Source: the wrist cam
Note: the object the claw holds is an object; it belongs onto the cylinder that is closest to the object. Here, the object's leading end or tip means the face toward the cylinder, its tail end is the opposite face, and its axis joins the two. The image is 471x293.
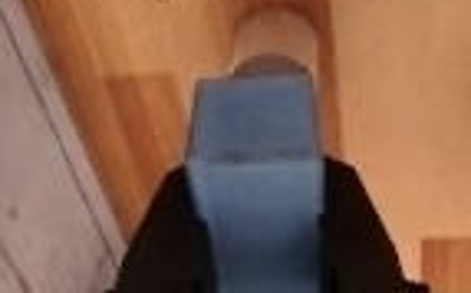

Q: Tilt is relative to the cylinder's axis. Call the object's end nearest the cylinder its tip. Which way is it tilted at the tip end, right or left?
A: left
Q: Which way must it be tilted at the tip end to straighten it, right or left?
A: right
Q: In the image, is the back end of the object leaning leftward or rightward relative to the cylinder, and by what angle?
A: Rightward, 5°
